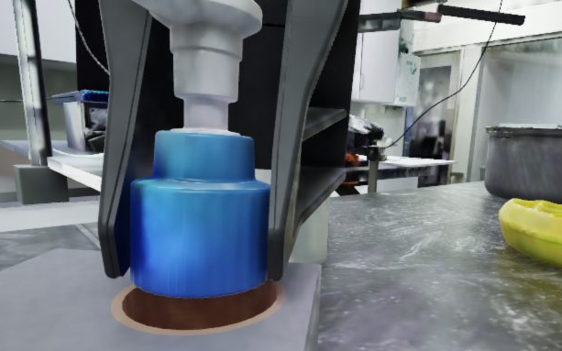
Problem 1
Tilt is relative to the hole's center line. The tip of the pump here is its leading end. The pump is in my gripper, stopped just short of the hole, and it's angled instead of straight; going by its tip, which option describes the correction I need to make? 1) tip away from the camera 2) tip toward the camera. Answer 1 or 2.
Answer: 1
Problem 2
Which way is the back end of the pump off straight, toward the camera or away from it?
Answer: Away from the camera, by 2.6°.
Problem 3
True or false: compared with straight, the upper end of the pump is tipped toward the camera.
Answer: False
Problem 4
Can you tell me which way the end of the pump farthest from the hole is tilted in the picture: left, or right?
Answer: Right
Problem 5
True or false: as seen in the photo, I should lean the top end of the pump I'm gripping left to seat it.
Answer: True
